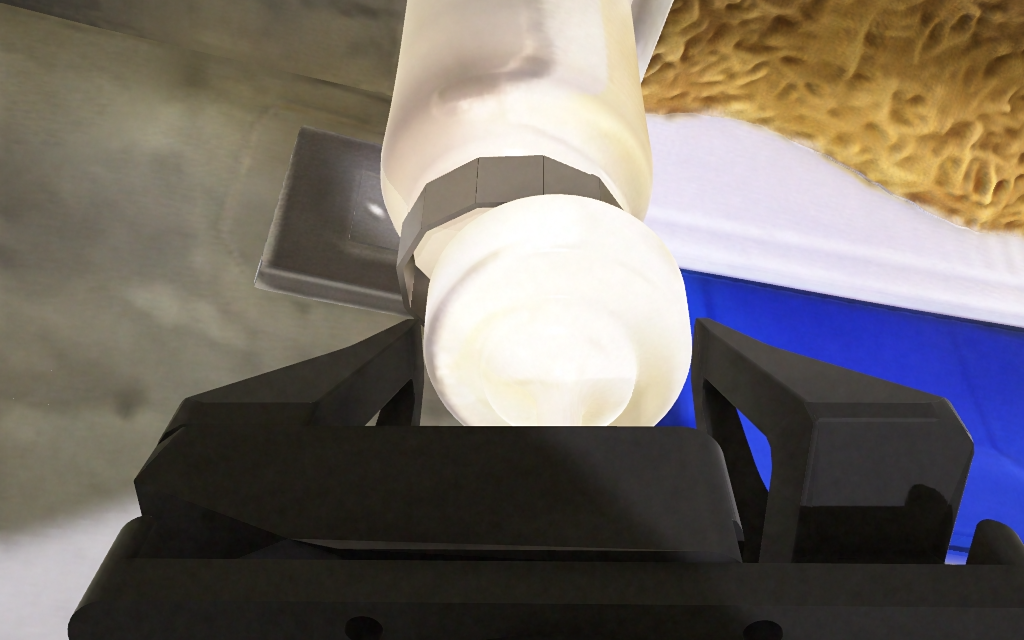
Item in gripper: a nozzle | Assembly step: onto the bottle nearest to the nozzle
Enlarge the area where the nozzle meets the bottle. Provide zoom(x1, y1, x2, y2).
zoom(240, 80, 790, 630)
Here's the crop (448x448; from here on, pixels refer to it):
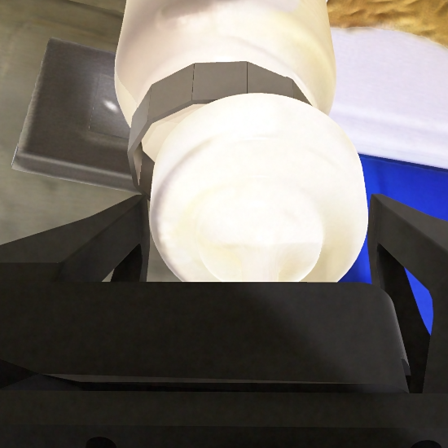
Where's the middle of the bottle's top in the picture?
[223, 169]
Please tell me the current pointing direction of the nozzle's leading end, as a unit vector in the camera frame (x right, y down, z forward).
[0.03, -0.63, 0.77]
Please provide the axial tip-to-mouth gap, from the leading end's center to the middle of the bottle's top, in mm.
5.5 mm
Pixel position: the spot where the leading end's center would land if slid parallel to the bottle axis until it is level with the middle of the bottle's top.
[257, 170]
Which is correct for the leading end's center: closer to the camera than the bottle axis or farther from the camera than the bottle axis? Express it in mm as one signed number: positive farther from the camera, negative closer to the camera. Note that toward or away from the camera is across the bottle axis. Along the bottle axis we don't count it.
0.2
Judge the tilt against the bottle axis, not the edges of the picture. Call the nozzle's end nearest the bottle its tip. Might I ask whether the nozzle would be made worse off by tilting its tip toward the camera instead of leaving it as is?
No
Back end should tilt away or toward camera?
away
